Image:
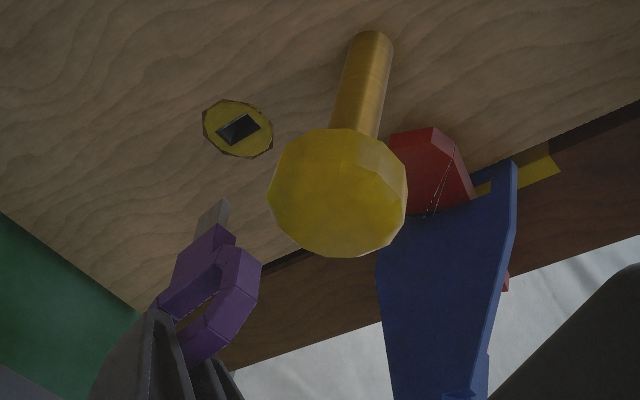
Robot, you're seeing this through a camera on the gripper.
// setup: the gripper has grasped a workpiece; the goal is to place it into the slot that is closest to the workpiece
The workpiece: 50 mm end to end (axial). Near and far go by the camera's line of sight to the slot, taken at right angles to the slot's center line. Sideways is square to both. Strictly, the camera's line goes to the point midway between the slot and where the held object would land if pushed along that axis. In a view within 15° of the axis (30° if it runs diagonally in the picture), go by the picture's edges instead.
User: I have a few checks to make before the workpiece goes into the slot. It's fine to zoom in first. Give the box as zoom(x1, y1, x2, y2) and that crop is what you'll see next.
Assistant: zoom(100, 20, 390, 310)
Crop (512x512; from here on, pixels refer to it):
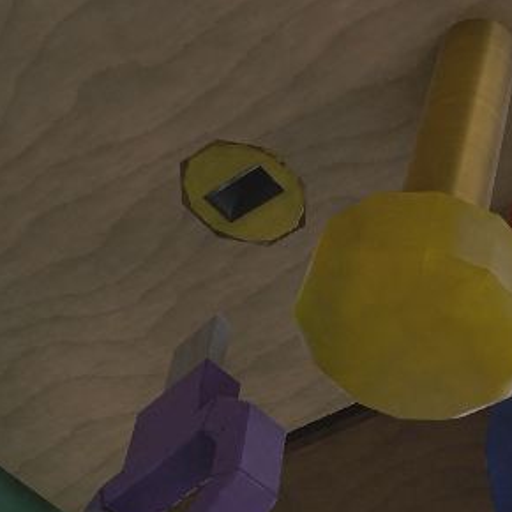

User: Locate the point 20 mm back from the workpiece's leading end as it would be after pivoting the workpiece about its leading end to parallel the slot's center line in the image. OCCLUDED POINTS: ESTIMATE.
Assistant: (160, 438)

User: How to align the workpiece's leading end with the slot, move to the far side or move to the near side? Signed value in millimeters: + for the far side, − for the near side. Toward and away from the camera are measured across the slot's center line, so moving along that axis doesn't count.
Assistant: -6.8

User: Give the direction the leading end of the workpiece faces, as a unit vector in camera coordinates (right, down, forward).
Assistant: [0.02, -0.59, 0.81]

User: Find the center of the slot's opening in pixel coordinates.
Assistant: (243, 193)

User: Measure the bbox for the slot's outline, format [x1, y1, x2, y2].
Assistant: [209, 167, 280, 218]

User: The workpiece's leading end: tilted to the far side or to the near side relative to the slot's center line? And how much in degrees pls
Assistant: Far side, 13°

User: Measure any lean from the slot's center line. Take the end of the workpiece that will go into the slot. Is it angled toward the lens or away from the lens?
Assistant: Away from the lens

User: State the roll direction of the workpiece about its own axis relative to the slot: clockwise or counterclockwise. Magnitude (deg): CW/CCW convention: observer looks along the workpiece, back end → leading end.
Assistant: Counterclockwise, 6°

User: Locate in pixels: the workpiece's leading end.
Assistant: (205, 329)

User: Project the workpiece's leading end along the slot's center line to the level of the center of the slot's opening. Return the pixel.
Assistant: (245, 229)

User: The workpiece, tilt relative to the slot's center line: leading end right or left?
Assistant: Left

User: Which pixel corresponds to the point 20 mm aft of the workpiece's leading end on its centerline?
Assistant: (183, 422)

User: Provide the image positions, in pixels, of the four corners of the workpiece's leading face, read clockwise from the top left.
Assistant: (178, 340), (218, 307), (231, 317), (191, 350)

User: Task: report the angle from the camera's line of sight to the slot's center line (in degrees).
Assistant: 43°

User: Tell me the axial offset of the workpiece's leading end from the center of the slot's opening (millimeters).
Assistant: 21.2 mm

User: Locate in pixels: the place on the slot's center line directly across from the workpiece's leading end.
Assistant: (201, 292)
